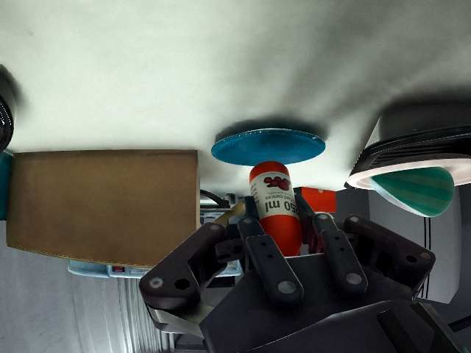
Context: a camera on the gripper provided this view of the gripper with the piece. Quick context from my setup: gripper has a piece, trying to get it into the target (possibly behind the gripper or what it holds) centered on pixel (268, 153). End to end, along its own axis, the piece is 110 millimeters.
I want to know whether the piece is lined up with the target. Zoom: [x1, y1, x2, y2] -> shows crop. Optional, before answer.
[180, 70, 400, 290]
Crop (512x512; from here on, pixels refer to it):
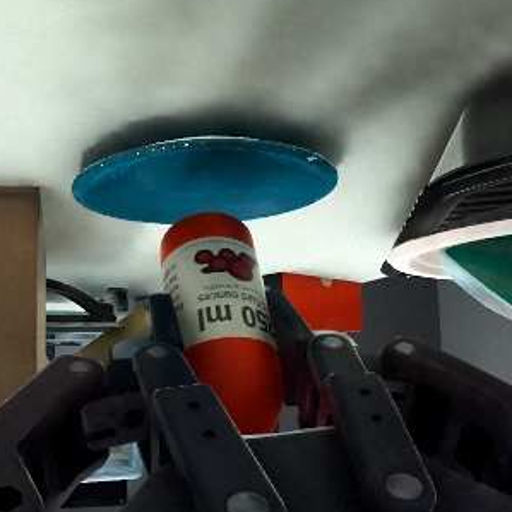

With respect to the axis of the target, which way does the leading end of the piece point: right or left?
Left

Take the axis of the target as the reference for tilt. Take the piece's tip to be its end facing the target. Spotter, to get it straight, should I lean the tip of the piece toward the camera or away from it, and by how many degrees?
Toward the camera, 32°

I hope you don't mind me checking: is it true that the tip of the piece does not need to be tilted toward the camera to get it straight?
No
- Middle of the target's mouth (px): (205, 194)
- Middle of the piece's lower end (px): (205, 241)
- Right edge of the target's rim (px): (322, 189)
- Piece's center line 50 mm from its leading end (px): (222, 359)
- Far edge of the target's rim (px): (206, 222)
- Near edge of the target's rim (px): (203, 151)
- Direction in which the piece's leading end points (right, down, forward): [-0.01, -0.73, 0.69]

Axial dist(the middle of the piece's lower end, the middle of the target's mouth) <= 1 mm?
No
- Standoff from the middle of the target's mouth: 17.5 mm
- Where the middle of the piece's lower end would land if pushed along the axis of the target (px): (203, 194)
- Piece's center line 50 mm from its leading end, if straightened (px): (210, 380)
